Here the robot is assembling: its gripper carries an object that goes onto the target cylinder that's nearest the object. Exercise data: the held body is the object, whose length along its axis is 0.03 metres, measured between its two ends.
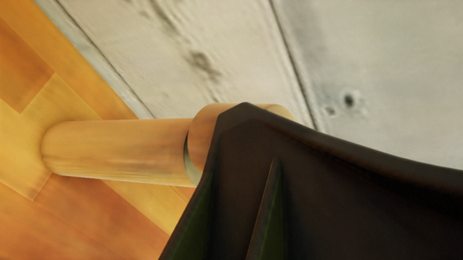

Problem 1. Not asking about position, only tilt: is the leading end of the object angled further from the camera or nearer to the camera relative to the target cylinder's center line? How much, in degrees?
17° further
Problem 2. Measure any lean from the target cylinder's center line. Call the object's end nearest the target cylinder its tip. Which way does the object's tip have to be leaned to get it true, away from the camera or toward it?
Toward
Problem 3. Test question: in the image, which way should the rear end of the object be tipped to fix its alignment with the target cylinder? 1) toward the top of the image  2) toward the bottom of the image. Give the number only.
1
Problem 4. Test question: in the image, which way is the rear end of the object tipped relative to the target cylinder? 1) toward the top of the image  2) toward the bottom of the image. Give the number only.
2
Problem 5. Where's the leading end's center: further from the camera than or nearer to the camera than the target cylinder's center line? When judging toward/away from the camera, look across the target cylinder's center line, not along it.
Nearer
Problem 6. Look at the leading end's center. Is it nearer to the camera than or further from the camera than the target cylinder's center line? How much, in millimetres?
6 mm nearer
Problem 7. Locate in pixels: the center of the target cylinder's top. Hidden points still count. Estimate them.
(205, 152)
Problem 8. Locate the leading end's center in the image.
(217, 139)
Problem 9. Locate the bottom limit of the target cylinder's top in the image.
(204, 188)
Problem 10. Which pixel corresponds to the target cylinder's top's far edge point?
(223, 152)
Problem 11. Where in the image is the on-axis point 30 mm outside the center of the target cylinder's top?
(271, 154)
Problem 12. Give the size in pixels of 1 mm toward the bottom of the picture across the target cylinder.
2.4
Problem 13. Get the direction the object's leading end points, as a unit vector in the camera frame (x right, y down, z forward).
[-0.69, -0.07, 0.72]
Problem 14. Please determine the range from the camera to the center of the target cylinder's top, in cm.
14.6 cm
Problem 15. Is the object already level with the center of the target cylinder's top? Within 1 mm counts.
No
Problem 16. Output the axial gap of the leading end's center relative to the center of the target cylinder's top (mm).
9
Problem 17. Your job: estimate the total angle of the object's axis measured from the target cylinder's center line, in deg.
18
